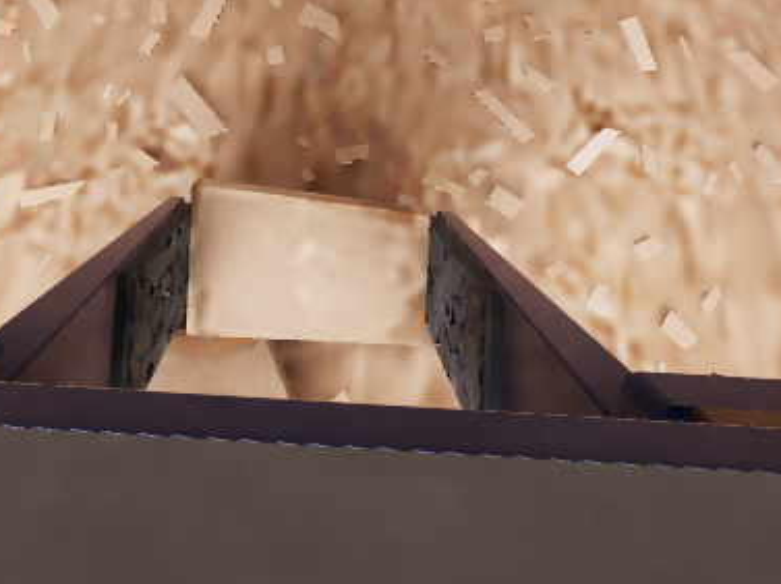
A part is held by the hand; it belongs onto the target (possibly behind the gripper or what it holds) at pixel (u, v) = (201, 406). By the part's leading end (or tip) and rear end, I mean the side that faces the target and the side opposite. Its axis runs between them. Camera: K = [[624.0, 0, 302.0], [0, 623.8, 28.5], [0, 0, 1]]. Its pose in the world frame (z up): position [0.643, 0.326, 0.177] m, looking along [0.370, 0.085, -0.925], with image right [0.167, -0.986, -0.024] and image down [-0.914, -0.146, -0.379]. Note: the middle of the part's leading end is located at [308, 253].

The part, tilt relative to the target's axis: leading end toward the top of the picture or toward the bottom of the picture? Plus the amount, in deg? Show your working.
Leading end at [308, 253]
10 mm back along its center line: [308, 266]
If it were straight, that would be at [307, 251]
The difference has a component of 15.0 px toward the bottom of the picture
At about 4.74 px/mm, that's 15.0 / 4.74 = 3.2 mm
Its rear end leans asin(3.2 / 10) = 19° that way, so its leading end points toward the top of the picture
So: Up, 19°
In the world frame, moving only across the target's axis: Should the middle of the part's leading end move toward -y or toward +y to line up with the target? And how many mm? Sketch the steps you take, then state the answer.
Move to the right ≈ -24.7 mm, along [0.17, -0.99, 0.00]
Move toward the bottom of the picture ≈ 32.8 mm, along [-0.99, -0.17, 0.00]
y: -24.7 × -0.99 + 32.8 × -0.17 = 18.9 mm
So: +y, 18.9 mm
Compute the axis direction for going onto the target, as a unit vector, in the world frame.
[0.00, 0.00, -1.00]
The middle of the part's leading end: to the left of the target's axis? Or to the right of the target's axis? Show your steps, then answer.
Leading end at [308, 253], target at [201, 406]
Gap along the axis ≈ 5.9 mm
Pushed straight on, it lands at [308, 254]
Its miss has a component of 103.3 px to the right
Scale that way ≈ 4.17 px/mm
Offset = 103.3 / 4.17 = 24.8 mm
So: Right
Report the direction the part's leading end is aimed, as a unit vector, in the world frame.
[0.31, 0.06, -0.95]
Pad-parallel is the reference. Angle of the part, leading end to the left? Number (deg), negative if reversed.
0
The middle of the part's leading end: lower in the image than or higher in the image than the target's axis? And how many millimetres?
Higher, 32.8 mm
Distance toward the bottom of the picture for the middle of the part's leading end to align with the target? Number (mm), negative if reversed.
32.8
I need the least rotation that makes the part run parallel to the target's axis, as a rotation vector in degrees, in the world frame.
[-3, 18, 0]
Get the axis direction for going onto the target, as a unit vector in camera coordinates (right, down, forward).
[0.02, 0.38, 0.93]
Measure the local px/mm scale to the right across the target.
4.3
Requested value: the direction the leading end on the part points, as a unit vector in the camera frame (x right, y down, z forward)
[0.02, 0.07, 1.00]
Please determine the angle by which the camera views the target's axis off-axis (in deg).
13°
